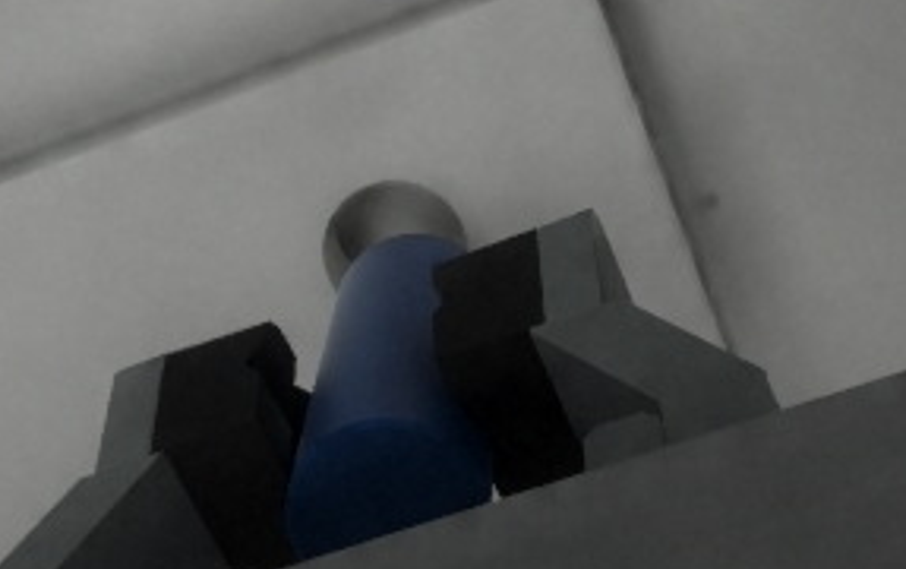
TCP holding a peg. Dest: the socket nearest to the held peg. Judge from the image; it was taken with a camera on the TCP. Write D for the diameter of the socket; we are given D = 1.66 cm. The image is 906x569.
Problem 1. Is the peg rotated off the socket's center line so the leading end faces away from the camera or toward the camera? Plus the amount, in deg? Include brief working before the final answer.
Leading end at (417, 309)
30 mm back along its center line: (400, 423)
If it were straight, that would be at (400, 414)
The difference has a component of 8.3 px away from the camera
At about 10.85 px/mm, that's 8.3 / 10.85 = 0.8 mm
Its tail end leans asin(0.8 / 30) = 2° that way, so its leading end points toward the camera
Answer: toward, 2°
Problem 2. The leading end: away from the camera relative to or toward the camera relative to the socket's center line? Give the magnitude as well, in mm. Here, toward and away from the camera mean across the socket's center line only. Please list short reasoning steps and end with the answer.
Leading end at (417, 309), socket at (395, 252)
Gap along the axis ≈ 35.0 mm
Pushed straight in, it lands at (431, 216)
Its miss has a component of 41.0 px toward the camera
Scale that way ≈ 8.3 px/mm
Offset = 41.0 / 8.3 = 4.9 mm
Answer: toward, 4.9 mm
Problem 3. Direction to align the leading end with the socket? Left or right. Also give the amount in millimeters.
left, 3.4 mm
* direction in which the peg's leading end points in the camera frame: [0.05, -0.28, 0.96]
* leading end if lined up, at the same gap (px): (375, 349)
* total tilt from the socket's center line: 1°
